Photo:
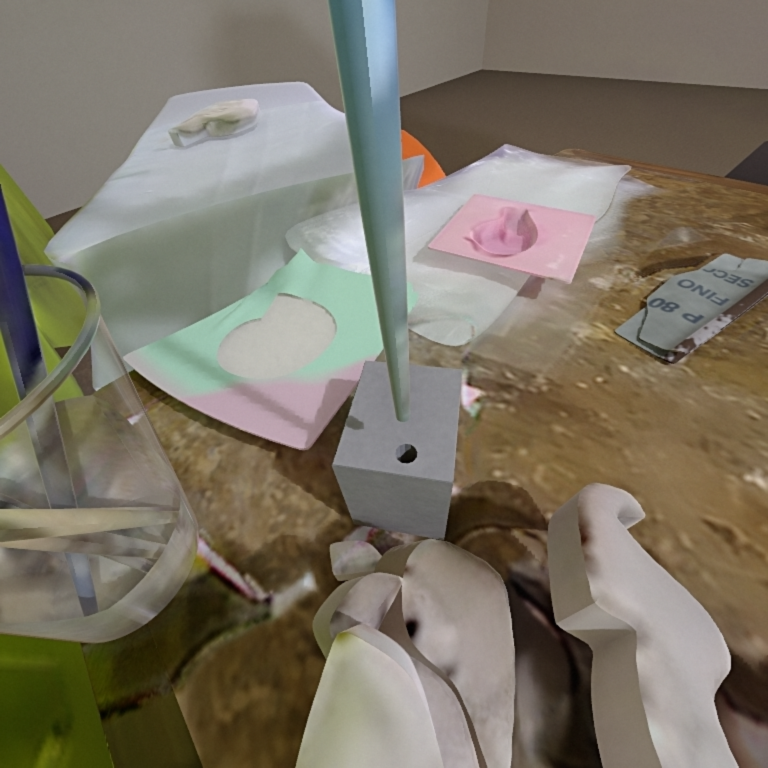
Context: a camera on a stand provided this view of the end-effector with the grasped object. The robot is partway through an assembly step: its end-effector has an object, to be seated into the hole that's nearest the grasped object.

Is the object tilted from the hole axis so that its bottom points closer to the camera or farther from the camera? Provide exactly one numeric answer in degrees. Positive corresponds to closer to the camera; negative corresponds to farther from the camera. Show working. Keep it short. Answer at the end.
If it were straight, the object would be seen about 36° from end-on
It's seen about 36° from end-on
Its back end leans 36 - 36 = 0°
=> 0

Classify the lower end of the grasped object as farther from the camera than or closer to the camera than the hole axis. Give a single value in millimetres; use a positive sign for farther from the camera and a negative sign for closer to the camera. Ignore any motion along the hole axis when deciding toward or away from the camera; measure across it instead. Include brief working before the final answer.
Bottom at (403, 416), hole at (406, 453)
Gap along the axis ≈ 16.9 mm
Pushed straight in, it lands at (405, 451)
Its miss has a component of 1.7 px farther from the camera
Scale that way ≈ 3.19 px/mm
Offset = 1.7 / 3.19 = 0.5 mm
=> +0.5

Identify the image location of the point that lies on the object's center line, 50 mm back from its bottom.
(384, 201)

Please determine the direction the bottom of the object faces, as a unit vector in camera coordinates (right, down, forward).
[0.09, 0.66, 0.75]

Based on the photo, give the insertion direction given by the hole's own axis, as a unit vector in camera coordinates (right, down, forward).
[0.07, 0.65, 0.75]

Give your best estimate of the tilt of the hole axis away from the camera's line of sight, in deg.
30°

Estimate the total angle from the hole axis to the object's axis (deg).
1°

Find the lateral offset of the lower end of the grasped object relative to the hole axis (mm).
0.6 mm
